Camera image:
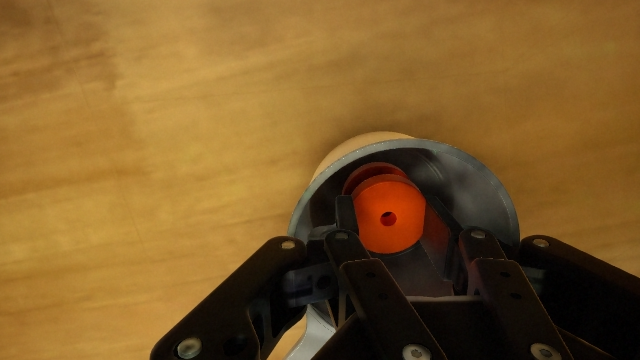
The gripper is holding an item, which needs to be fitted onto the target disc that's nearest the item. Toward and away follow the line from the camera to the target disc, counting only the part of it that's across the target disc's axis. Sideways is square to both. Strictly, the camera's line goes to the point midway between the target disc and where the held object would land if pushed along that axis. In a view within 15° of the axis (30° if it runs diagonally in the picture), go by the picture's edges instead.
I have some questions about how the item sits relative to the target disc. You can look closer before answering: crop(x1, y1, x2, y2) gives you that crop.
crop(290, 120, 440, 270)
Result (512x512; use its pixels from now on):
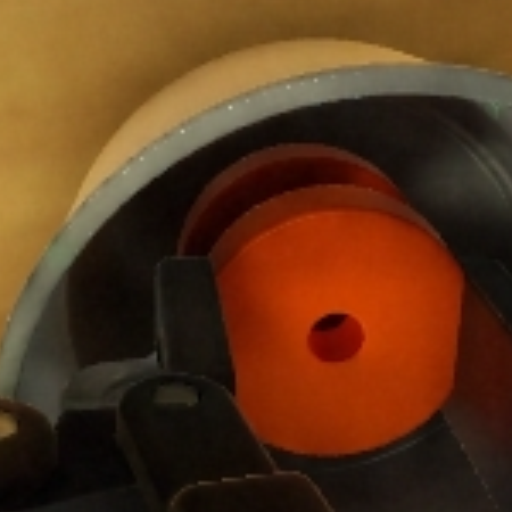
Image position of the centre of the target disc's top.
(306, 282)
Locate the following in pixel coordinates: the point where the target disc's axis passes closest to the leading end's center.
(312, 296)
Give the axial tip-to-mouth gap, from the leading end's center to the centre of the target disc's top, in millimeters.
5.5 mm
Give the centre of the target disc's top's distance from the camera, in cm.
18.0 cm
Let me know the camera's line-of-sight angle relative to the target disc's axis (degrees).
22°
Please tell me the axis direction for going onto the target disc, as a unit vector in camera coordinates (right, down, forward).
[0.02, -0.28, 0.96]
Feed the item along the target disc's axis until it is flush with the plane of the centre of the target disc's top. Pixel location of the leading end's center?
(317, 292)
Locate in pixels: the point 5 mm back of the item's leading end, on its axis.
(329, 321)
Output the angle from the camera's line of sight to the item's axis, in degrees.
27°
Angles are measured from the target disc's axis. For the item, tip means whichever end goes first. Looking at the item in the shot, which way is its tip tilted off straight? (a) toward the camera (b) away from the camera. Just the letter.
a
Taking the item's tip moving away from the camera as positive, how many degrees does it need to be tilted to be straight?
4°
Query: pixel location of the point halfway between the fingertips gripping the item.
(323, 320)
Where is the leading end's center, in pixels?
(323, 306)
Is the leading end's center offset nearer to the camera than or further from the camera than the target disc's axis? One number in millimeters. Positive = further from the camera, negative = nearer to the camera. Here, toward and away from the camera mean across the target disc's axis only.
2.1
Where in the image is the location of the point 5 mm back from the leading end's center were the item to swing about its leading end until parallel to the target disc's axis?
(329, 319)
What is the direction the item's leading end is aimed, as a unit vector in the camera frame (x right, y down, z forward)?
[0.00, -0.35, 0.94]
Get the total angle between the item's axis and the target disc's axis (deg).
4°
